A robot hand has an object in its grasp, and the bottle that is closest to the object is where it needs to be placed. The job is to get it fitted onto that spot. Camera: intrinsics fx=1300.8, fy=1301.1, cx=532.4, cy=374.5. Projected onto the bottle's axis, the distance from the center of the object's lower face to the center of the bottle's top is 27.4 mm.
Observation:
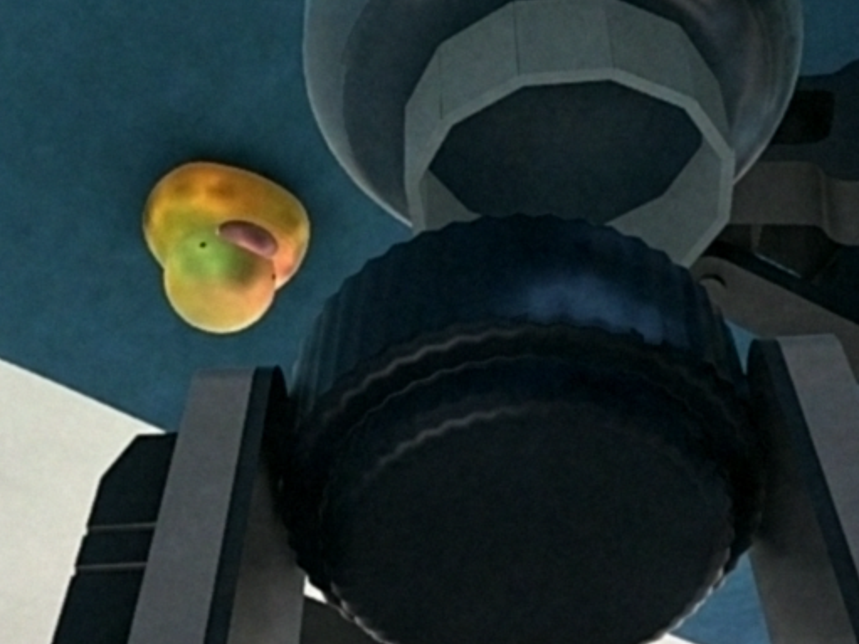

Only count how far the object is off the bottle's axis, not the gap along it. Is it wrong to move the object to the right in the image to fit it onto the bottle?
No

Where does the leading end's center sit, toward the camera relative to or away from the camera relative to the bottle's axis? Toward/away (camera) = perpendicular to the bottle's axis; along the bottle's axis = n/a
Toward

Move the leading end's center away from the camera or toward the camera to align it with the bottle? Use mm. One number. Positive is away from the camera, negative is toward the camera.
1.8

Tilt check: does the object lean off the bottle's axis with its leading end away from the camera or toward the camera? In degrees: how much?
Away, 12°

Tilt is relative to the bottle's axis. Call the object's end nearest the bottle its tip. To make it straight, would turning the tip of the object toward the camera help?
Yes

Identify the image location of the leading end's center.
(517, 398)

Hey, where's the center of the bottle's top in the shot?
(569, 202)

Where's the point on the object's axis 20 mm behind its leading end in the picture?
(527, 557)

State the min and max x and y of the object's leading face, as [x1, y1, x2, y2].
[292, 208, 738, 552]

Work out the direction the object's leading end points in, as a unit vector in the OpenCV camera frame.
[-0.05, -0.63, 0.77]

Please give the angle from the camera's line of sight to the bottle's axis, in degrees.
44°

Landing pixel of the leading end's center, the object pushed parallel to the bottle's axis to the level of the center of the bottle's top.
(503, 195)

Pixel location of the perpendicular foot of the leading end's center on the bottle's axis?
(592, 403)

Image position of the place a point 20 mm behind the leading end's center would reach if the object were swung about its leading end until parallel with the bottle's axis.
(529, 587)
